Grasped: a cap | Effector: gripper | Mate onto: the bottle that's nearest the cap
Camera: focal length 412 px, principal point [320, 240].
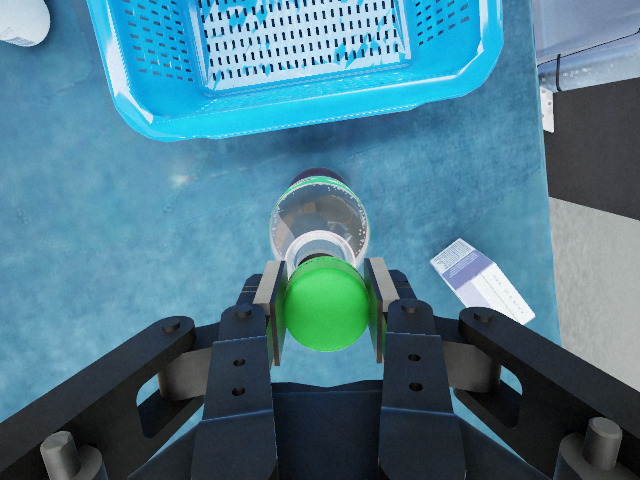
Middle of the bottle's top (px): [320, 277]
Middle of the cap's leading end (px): [326, 296]
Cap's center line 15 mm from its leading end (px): [326, 310]
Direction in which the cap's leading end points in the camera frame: [0.00, -0.19, 0.98]
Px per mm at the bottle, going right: 2.4
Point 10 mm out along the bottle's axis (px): [320, 285]
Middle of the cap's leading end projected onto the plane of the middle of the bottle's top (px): [324, 277]
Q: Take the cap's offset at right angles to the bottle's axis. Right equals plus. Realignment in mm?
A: -2.1 mm
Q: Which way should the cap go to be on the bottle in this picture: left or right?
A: left
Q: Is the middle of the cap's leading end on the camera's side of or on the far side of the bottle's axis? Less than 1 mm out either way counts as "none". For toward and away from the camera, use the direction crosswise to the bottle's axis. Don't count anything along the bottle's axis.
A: none
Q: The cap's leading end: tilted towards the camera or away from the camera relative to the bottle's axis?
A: Away
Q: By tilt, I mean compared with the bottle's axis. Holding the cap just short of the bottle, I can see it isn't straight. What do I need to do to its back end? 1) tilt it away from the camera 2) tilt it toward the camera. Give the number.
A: 1
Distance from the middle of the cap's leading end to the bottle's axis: 2.1 mm
